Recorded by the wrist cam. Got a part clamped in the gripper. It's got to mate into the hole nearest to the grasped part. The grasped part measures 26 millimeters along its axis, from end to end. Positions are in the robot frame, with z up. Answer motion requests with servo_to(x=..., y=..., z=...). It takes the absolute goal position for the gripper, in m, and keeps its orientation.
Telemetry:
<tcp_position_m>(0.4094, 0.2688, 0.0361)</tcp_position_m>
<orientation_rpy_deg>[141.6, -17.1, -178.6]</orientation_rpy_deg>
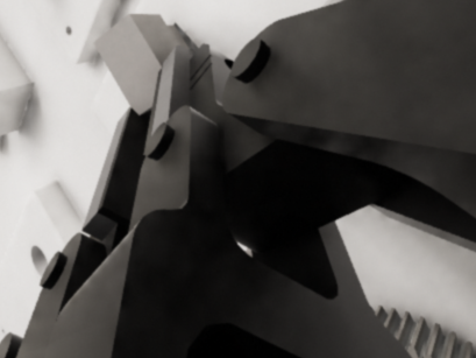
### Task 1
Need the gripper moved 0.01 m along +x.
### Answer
servo_to(x=0.4194, y=0.2688, z=0.0361)
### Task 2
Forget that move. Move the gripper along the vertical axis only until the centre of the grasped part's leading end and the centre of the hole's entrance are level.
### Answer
servo_to(x=0.4094, y=0.2688, z=0.0328)
